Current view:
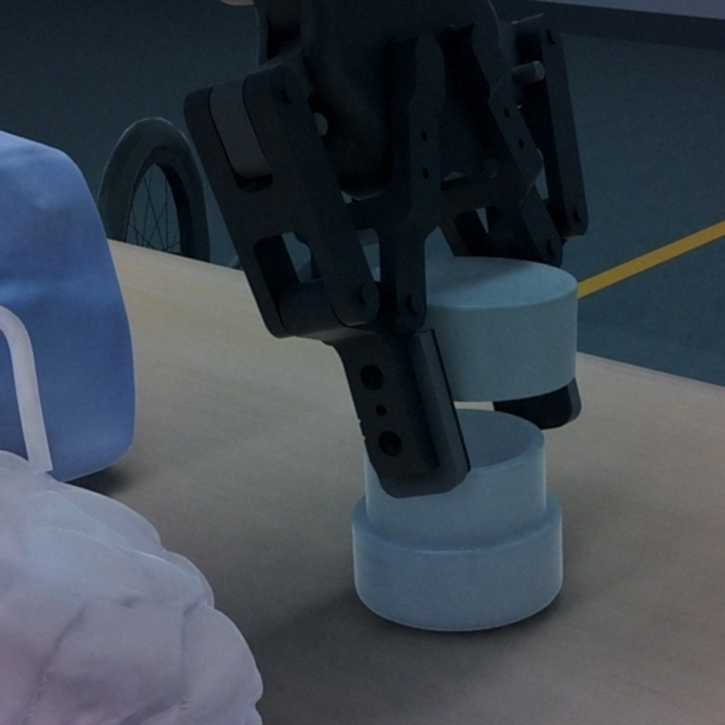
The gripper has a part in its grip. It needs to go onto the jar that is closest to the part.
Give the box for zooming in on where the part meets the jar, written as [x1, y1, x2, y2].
[250, 240, 610, 600]
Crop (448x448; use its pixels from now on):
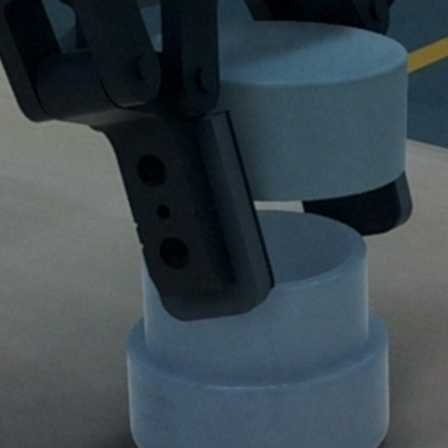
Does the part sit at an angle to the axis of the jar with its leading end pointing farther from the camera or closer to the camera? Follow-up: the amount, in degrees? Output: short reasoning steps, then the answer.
Leading end at (269,163)
20 mm back along its center line: (270,64)
If it were straight, that would be at (267,66)
The difference has a component of 1.9 px farther from the camera
At about 1.52 px/mm, that's 1.9 / 1.52 = 1.2 mm
Its back end leans asin(1.2 / 20) = 3° that way, so its leading end points closer to the camera
So: Closer, 3 degrees
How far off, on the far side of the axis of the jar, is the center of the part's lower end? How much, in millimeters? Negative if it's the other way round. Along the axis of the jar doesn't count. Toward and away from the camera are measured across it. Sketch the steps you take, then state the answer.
Leading end at (269,163), jar at (253,248)
Gap along the axis ≈ 13.8 mm
Pushed straight on, it lands at (271,228)
Its miss has a component of 19.4 px farther from the camera
Scale that way ≈ 1.82 px/mm
Offset = 19.4 / 1.82 = 10.7 mm
So: 10.7
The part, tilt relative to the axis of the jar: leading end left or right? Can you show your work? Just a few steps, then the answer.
Leading end at (269,163)
20 mm back along its center line: (270,64)
If it were straight, that would be at (267,66)
The difference has a component of 3.7 px right
At about 5.13 px/mm, that's 3.7 / 5.13 = 0.7 mm
Its back end leans asin(0.7 / 20) = 2° that way, so its leading end points left
So: Left
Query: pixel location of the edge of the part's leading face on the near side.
(272,201)
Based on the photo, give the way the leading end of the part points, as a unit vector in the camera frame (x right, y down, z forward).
[0.01, 0.96, 0.27]
